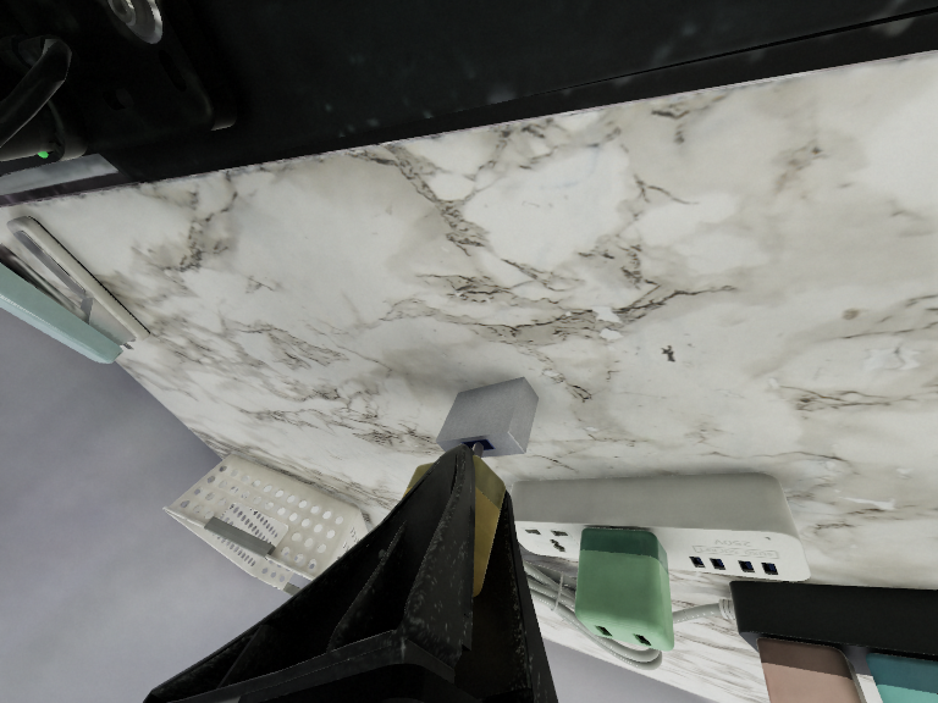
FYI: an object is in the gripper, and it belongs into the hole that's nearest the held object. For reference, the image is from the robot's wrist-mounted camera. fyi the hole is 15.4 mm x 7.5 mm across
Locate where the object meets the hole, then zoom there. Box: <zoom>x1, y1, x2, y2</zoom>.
<zoom>400, 370, 530, 500</zoom>
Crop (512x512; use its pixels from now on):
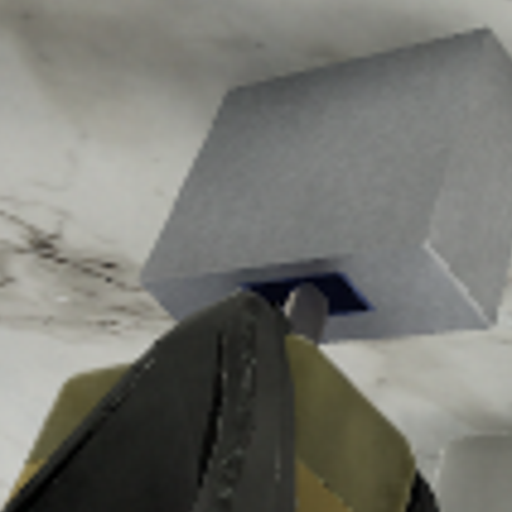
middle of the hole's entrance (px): (306, 297)
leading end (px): (276, 298)
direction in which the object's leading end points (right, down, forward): [0.30, -0.62, 0.73]
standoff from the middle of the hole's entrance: 1.6 mm
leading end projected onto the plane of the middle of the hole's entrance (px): (280, 288)
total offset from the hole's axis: 3.5 mm
